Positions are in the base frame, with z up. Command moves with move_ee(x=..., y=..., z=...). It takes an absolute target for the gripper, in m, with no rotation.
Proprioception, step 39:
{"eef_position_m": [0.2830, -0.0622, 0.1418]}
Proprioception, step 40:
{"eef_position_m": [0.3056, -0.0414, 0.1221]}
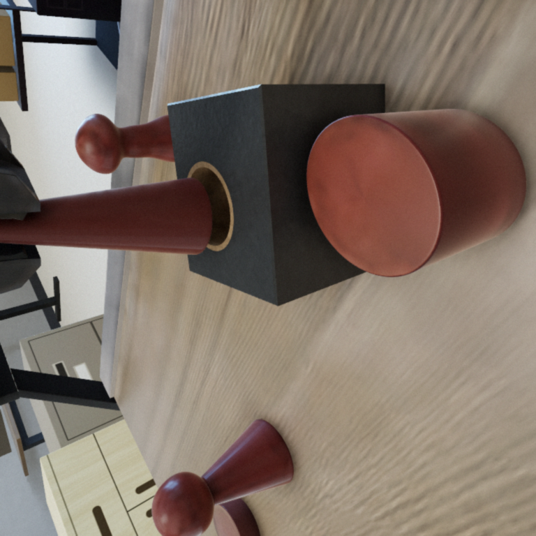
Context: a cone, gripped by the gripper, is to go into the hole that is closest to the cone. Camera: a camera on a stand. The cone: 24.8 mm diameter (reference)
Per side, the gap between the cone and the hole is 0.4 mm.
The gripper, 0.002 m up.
move_ee(x=0.3056, y=-0.0414, z=0.1241)
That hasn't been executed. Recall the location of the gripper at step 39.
[0.2830, -0.0622, 0.1418]
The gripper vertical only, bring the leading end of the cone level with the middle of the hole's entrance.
move_ee(x=0.3056, y=-0.0414, z=0.1177)
